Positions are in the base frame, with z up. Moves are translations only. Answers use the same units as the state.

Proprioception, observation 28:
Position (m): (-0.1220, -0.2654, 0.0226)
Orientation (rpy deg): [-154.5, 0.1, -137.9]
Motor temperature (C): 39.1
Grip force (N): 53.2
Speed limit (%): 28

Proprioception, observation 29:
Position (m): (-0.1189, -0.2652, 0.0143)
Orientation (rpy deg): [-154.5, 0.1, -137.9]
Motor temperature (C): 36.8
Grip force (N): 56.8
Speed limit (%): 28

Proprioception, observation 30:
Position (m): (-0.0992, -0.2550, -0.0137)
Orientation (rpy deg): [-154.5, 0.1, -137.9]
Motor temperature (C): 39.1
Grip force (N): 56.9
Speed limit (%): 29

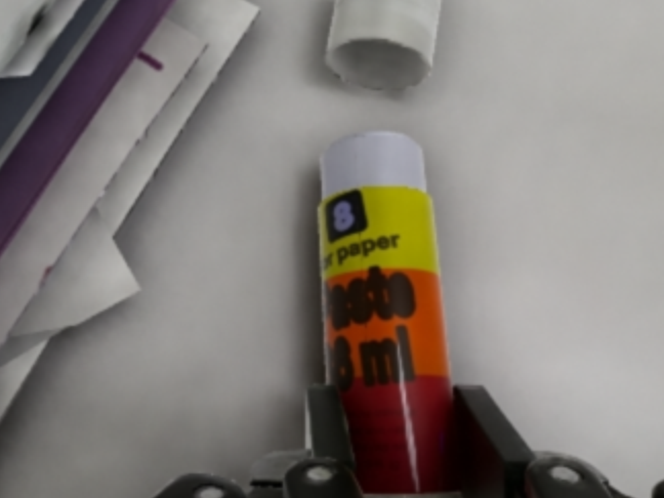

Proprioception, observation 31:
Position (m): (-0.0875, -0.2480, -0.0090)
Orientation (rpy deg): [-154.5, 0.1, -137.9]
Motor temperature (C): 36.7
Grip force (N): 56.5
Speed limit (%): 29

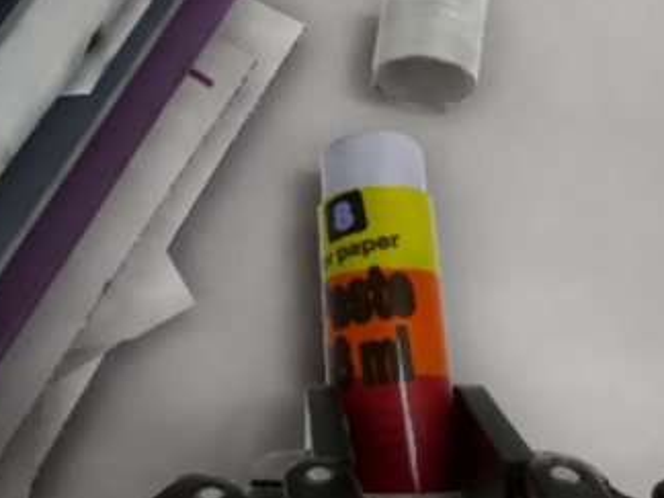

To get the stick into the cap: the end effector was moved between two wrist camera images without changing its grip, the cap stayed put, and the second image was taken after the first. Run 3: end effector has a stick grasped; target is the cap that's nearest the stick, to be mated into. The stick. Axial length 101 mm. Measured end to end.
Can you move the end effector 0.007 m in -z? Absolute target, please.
(-0.0875, -0.2480, -0.0160)
